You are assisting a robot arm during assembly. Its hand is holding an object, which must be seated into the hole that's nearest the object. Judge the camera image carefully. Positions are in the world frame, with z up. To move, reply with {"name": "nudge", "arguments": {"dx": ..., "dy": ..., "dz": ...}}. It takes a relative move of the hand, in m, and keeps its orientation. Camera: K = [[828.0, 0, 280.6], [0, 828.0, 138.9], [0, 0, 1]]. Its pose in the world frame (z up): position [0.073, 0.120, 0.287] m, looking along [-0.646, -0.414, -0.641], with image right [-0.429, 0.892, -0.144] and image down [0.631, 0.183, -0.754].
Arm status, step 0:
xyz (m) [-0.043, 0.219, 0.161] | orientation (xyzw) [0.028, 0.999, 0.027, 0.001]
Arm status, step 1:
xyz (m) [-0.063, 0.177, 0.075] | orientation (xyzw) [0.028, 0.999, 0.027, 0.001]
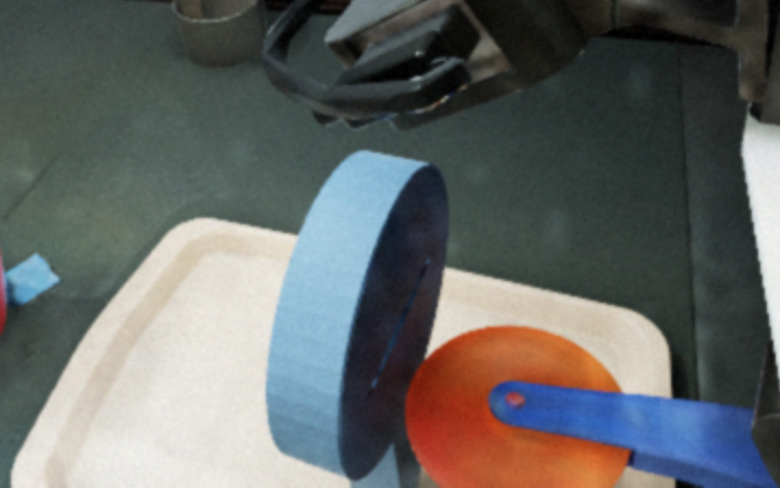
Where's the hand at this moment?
[-0.063, 0.177, 0.075]
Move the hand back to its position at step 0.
{"name": "nudge", "arguments": {"dx": 0.020, "dy": 0.042, "dz": 0.086}}
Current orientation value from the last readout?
[0.028, 0.999, 0.027, 0.001]
